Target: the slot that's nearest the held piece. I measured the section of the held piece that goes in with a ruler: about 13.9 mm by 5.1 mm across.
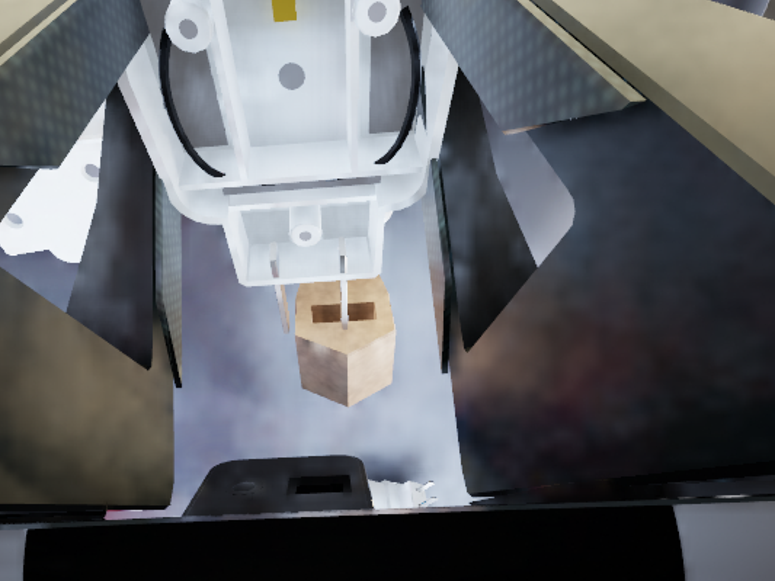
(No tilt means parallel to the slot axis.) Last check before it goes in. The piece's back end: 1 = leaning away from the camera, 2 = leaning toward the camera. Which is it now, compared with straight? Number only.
2

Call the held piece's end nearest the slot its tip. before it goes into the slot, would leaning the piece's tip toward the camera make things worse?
no

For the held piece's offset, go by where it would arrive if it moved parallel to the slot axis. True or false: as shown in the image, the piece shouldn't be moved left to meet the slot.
True

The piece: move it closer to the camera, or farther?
Farther
